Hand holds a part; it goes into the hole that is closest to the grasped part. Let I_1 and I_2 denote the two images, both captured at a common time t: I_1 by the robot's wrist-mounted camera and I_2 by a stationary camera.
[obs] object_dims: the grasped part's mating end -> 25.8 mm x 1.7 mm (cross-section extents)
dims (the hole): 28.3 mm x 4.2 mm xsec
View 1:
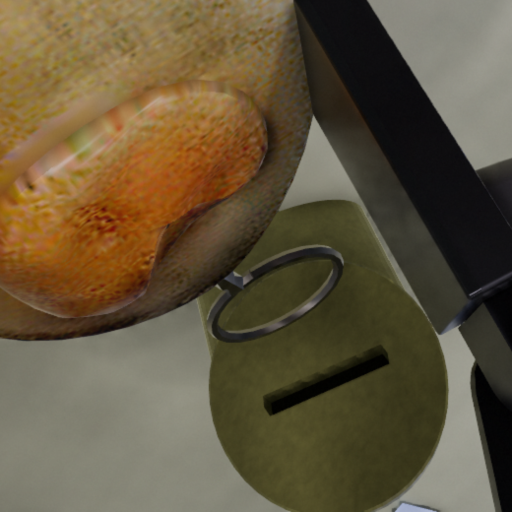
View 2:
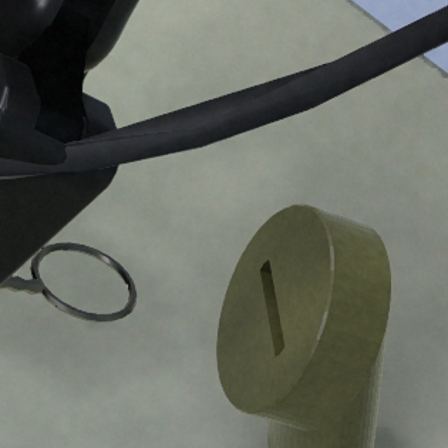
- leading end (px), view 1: (291, 319)
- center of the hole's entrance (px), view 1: (326, 379)
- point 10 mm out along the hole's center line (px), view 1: (321, 372)
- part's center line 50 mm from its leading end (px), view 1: (223, 200)
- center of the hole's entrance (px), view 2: (272, 307)
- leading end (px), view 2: (136, 291)
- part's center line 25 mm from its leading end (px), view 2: (34, 273)
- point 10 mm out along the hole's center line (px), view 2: (235, 296)
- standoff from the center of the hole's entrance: 32.9 mm
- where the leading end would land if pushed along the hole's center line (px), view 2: (257, 328)
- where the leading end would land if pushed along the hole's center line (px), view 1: (309, 350)
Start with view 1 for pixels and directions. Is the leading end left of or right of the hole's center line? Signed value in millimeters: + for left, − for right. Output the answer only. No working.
3.3
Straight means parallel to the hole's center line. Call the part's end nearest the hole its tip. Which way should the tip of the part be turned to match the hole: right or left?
Left
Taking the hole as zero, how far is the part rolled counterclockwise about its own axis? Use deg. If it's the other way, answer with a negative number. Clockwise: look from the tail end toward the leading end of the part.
6
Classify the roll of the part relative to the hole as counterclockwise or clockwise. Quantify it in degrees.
counterclockwise, 6°
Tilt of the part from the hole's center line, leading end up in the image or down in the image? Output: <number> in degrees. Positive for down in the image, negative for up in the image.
7
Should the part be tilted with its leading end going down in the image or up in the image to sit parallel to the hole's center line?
up
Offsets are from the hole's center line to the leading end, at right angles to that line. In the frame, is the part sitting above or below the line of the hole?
Above
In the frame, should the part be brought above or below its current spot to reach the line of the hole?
Below
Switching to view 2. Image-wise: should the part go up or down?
Up
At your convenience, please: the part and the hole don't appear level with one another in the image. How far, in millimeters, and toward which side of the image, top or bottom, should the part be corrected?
Toward the top, 5.6 mm
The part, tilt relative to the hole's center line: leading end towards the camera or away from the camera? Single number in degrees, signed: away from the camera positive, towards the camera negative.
-5
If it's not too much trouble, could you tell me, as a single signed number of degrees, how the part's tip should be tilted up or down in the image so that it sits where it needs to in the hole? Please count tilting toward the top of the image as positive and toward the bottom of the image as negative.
-7°
